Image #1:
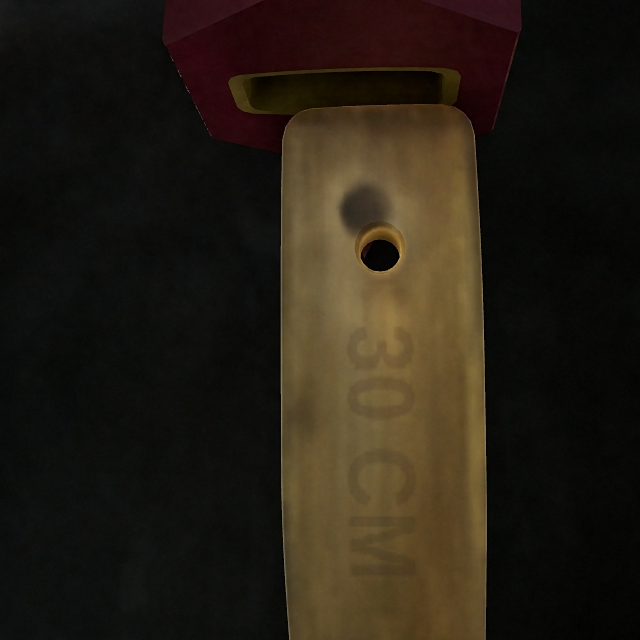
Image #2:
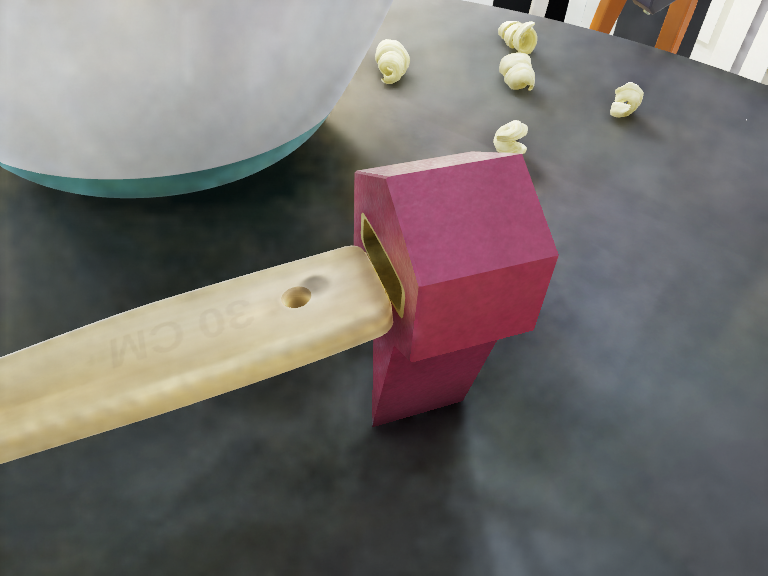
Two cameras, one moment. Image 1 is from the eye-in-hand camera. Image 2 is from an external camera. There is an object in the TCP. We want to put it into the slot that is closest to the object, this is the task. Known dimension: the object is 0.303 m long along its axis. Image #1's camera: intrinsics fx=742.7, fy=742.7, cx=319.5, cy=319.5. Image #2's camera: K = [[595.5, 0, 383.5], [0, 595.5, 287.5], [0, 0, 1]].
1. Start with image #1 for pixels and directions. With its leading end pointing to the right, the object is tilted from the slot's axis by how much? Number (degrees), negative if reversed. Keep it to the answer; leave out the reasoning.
-1
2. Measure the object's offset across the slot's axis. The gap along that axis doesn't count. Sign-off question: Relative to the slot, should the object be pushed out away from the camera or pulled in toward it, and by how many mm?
In toward the camera, 2.1 mm
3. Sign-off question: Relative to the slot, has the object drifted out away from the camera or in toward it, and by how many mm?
Out away from the camera, 2.1 mm
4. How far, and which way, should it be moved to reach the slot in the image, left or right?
4.3 mm left
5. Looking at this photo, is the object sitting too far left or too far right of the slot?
It's sitting too far right.
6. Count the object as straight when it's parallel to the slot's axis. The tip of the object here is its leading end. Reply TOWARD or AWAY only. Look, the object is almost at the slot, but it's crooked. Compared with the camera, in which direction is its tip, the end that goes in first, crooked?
TOWARD
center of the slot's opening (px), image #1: [344, 92]
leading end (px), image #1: [376, 113]
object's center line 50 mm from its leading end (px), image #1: [380, 491]
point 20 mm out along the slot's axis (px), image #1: [341, 235]
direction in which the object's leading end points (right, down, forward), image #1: [0.00, -0.99, 0.12]
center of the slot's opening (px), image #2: [381, 263]
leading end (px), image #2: [379, 284]
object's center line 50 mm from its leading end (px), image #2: [164, 352]
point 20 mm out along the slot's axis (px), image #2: [298, 281]
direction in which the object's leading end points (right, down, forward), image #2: [0.93, -0.30, 0.20]
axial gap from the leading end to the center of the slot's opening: 1.9 mm
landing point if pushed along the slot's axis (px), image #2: [386, 282]
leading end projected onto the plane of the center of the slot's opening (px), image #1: [376, 100]
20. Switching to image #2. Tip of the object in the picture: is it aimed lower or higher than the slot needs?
higher
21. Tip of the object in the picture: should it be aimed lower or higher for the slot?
lower
